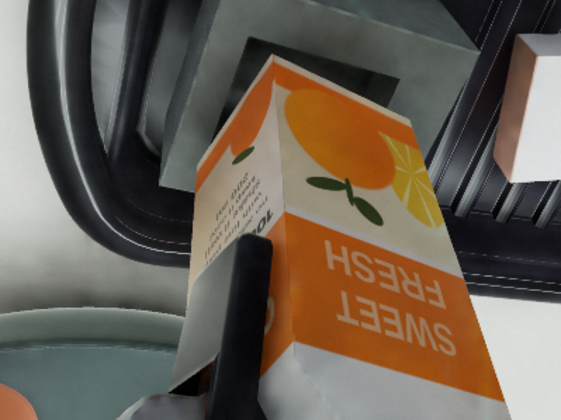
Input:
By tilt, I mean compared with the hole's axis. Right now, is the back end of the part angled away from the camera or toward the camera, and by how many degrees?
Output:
Away from the camera, 4 degrees
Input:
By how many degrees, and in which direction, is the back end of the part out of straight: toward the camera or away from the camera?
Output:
4°, away from the camera
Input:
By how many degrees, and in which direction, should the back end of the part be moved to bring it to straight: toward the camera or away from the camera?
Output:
4°, toward the camera
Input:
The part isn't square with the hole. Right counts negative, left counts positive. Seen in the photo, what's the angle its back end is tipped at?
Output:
3°
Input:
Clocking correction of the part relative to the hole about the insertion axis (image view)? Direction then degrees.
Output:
CCW 11 deg
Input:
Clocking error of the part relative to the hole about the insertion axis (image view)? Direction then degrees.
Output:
CW 11 deg
